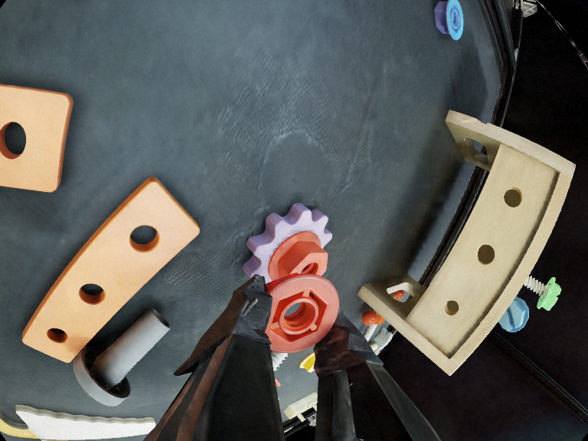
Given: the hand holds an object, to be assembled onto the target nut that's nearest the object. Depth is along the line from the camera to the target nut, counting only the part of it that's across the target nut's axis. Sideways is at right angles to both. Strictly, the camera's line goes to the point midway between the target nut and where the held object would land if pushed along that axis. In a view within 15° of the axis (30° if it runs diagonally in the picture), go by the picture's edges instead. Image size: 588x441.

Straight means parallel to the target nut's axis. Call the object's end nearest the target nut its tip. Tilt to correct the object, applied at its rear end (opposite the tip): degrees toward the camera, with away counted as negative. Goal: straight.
-23.9°
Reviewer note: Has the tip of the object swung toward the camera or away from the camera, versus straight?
The tip has swung 23.9° away from the camera.
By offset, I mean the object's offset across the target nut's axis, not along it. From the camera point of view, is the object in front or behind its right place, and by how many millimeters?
In front, 19.8 mm
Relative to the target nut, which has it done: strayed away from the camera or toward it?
toward
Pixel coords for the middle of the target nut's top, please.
[309, 272]
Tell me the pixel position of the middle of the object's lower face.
[287, 302]
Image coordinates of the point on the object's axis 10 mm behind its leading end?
[297, 314]
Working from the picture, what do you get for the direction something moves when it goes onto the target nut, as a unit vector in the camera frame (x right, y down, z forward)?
[-0.57, -0.48, 0.66]
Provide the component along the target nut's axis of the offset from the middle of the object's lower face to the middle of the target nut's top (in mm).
15.4 mm
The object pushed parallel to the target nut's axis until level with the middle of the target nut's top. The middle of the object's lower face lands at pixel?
[267, 279]
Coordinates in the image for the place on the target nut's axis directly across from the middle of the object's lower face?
[328, 291]
